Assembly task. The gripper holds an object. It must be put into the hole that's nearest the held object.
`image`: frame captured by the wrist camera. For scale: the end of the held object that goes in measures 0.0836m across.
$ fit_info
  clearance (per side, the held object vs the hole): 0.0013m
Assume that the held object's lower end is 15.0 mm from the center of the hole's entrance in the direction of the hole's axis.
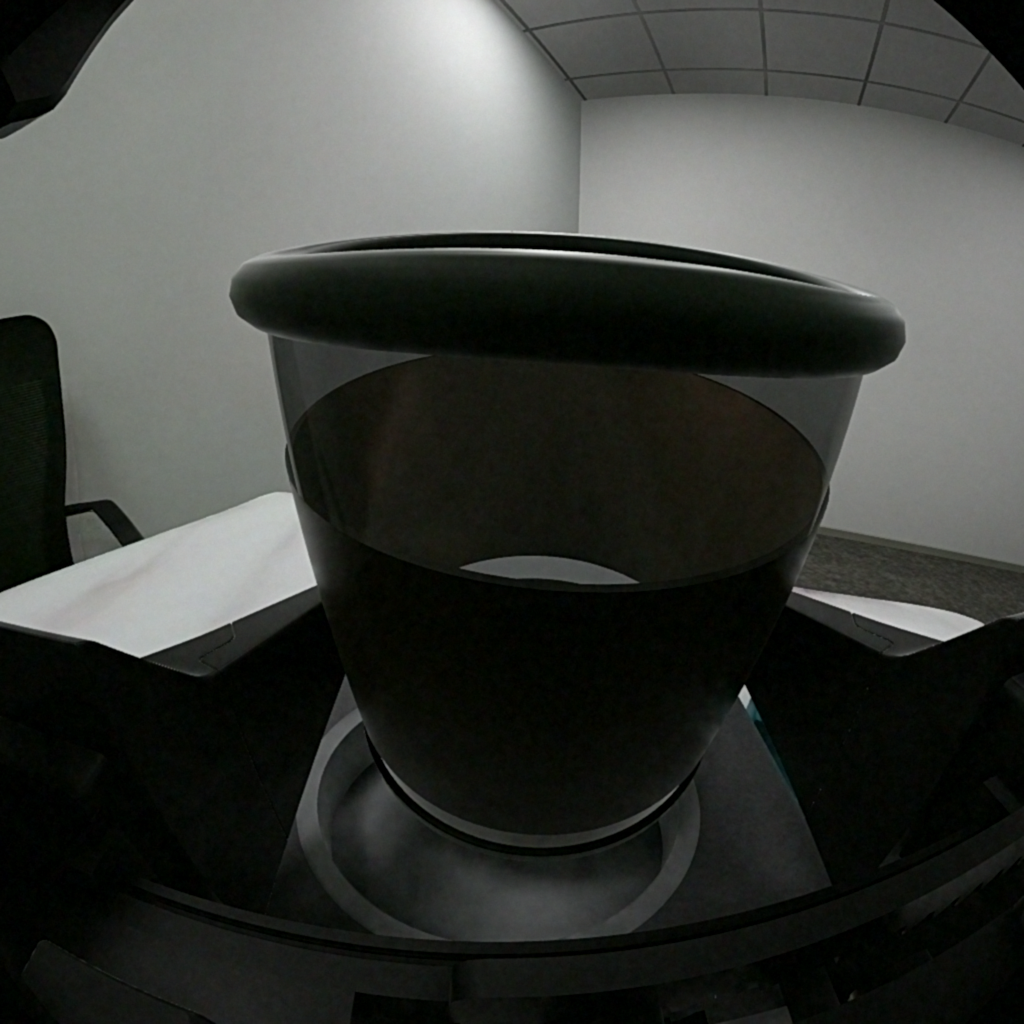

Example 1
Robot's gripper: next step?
Swing the object's top 15° away from the camera, pivoting on its bottom. Shift the object 7.9 mm left and 15.0 mm towards the camera. Then slide it straight in.
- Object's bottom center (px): (537, 701)
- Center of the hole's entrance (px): (499, 784)
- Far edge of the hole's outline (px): (509, 681)
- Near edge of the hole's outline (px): (482, 945)
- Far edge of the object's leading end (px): (540, 590)
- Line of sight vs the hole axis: 42°
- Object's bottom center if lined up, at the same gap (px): (500, 740)
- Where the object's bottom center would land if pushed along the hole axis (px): (533, 745)
